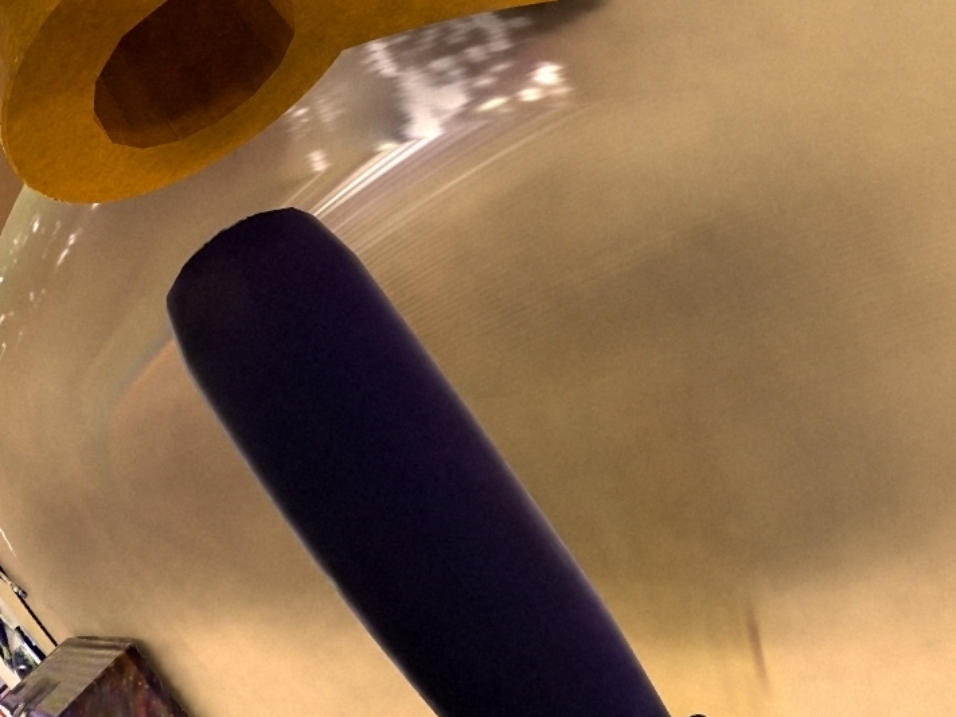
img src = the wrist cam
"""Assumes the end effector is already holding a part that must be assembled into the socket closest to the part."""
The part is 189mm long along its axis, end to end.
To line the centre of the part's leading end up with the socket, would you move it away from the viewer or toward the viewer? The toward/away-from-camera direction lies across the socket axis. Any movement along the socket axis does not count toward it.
toward

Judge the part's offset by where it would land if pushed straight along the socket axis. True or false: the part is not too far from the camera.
False

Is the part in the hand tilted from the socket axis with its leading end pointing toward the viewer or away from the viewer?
away

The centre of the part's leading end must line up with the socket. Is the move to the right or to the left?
right

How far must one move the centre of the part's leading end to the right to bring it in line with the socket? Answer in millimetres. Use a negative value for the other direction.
8.1

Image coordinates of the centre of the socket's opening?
(197, 68)

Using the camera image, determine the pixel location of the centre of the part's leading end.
(232, 255)

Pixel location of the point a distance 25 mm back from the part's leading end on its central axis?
(351, 429)

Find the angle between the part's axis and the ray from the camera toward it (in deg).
61

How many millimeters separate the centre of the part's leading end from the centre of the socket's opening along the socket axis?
19.3 mm

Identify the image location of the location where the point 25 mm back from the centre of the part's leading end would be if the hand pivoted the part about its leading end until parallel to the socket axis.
(353, 431)

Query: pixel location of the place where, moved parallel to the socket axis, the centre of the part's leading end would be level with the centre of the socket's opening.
(161, 145)

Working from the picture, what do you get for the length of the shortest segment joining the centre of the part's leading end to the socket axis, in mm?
12.2
